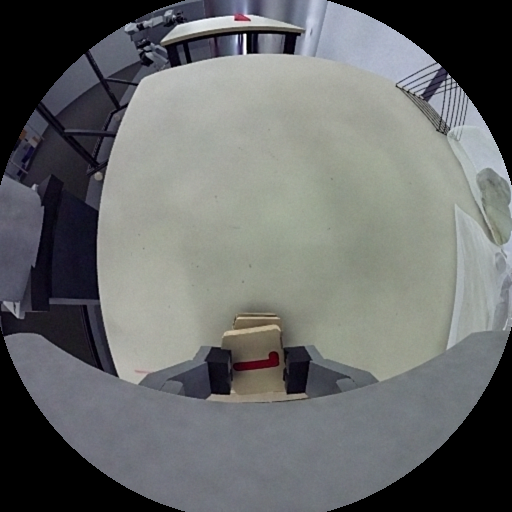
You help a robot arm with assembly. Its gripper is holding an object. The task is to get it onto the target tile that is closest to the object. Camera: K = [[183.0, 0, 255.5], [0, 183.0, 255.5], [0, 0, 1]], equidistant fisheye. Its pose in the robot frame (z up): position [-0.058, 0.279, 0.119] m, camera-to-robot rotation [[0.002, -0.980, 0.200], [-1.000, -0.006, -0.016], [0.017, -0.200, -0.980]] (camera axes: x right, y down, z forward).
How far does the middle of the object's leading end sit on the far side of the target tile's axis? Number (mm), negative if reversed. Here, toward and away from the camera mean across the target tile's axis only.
+1.6

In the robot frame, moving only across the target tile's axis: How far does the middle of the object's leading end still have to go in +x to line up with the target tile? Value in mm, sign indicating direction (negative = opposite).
+1.7

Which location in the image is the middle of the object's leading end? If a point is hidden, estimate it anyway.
x=254, y=360

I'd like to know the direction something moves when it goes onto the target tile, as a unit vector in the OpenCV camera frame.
[-0.02, 0.20, 0.98]

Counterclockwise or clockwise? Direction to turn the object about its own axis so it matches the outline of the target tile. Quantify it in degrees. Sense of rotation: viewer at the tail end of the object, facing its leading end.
Clockwise, 9°

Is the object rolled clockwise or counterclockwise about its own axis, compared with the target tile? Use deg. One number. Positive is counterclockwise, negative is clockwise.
+9

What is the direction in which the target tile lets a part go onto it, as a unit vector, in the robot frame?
[0.00, 0.00, -1.00]

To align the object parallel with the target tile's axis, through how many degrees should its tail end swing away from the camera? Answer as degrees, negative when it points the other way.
-10

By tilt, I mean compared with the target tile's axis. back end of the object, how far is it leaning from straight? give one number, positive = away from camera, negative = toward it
+10°

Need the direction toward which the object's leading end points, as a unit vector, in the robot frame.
[0.17, -0.01, -0.99]

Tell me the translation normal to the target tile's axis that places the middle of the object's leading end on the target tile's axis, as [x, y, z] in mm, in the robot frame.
[1.7, -1.6, 0.0]

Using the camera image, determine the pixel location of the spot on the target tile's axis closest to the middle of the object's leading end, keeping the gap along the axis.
x=258, y=357

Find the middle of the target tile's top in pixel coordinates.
x=257, y=348

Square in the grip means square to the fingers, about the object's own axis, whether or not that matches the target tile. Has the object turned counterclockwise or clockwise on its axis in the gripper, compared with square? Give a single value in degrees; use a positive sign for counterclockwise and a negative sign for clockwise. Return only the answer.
+9

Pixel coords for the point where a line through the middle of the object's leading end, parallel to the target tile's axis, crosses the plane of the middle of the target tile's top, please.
x=254, y=351

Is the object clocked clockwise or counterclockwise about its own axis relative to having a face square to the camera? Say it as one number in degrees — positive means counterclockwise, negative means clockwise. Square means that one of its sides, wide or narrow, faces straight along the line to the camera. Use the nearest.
+9

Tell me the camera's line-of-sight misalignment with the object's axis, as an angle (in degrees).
31°

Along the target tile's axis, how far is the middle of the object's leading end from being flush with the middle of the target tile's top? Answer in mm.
13.9 mm

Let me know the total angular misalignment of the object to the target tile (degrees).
10°
